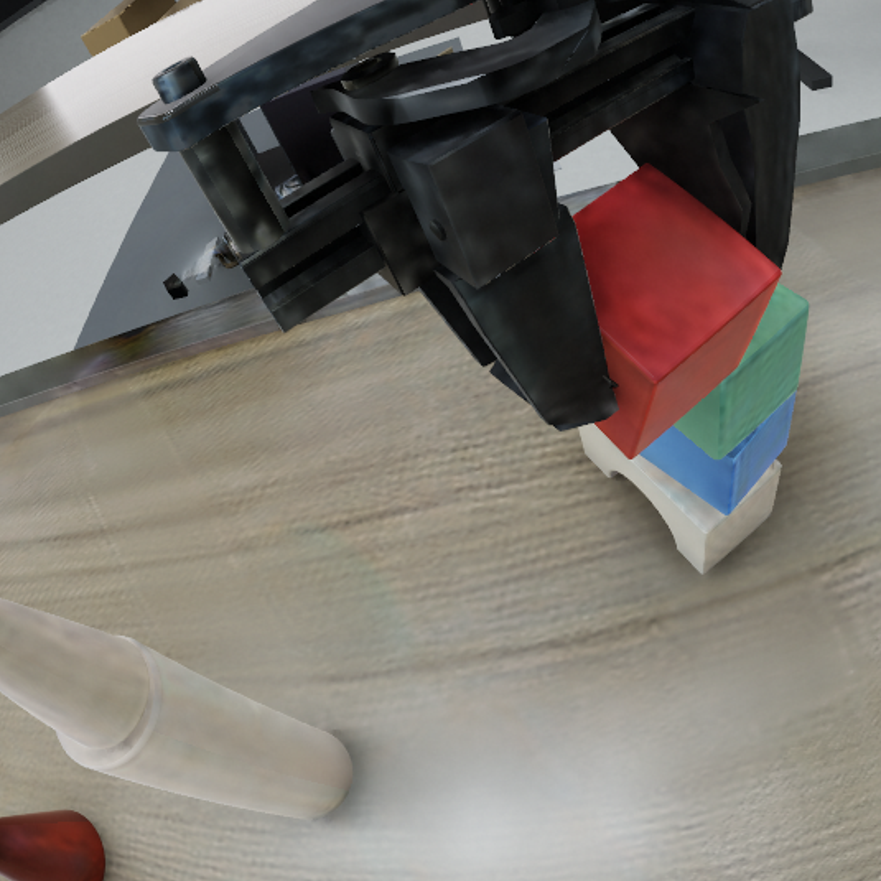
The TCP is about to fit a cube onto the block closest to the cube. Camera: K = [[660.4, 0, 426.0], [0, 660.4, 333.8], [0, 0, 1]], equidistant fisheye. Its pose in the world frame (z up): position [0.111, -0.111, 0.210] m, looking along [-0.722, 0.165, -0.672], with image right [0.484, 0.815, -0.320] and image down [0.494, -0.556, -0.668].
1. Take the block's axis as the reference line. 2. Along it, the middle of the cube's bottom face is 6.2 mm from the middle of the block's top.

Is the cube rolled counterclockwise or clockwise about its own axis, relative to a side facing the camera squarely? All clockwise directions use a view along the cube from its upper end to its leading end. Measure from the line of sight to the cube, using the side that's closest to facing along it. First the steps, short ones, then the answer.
Across its leading end, its midline runs from x=581, y=307 to x=691, y=411
Square to the camera, that would run from x=558, y=340 to x=711, y=374
So it's rolled about 34° clockwise
Answer: Clockwise
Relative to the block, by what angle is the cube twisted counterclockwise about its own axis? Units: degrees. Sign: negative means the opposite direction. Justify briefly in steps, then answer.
Across its leading end, its midline runs from x=581, y=307 to x=691, y=411
Matched to the block, that would run from x=583, y=305 to x=689, y=413
So it's rolled about 2° counterclockwise
Answer: 2
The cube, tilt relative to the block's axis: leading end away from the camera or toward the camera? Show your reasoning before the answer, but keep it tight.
Leading end at x=634, y=357
20 mm back along its center line: x=647, y=296
If it were straight, that would be at x=622, y=278
The difference has a component of 17.2 px toward the camera
At about 4.3 px/mm, that's 17.2 / 4.3 = 4.0 mm
Its upper end leans asin(4.0 / 20) = 12° that way, so its leading end points away from the camera
Answer: Away
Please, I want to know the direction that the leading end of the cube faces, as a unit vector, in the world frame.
[-0.27, -0.01, -0.96]
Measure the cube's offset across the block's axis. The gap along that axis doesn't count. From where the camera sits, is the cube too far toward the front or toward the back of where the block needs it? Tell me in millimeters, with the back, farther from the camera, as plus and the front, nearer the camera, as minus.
-28.0 mm
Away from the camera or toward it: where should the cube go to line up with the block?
Away from it
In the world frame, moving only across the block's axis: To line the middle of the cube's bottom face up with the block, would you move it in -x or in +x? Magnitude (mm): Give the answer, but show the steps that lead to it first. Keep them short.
Move right ≈ 8.6 mm, along [0.64, 0.77, 0.00]
Move away from the camera ≈ 28.0 mm, along [-0.77, 0.64, 0.00]
x: 8.6 × 0.64 + 28.0 × -0.77 = -16.1 mm
Answer: -x, 16.1 mm
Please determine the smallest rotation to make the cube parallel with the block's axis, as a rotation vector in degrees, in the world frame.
[1, -16, 0]
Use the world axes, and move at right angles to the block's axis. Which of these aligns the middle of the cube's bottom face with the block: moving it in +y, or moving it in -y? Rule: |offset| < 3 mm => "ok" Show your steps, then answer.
Move right ≈ 8.6 mm, along [0.64, 0.77, 0.00]
Move away from the camera ≈ 28.0 mm, along [-0.77, 0.64, 0.00]
y: 8.6 × 0.77 + 28.0 × 0.64 = 24.5 mm
Answer: +y
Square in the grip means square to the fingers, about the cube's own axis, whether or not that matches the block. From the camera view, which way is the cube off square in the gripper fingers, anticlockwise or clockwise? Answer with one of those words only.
anticlockwise
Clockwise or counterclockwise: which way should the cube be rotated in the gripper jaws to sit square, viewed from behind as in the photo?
Clockwise
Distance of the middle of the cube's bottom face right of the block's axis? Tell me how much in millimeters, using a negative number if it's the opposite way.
-8.6
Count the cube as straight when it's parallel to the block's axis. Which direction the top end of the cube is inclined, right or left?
It is inclined to the right.
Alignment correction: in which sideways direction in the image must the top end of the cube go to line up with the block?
Left
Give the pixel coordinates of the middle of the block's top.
x=668, y=273
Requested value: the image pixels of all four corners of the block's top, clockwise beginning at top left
x=538, y=253, x=625, y=194, x=813, y=300, x=722, y=384
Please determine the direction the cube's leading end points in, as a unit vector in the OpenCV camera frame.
[0.16, 0.52, 0.84]
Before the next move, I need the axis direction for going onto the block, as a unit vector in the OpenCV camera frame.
[0.32, 0.67, 0.67]
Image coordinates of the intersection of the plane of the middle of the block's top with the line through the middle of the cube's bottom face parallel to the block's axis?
x=637, y=378
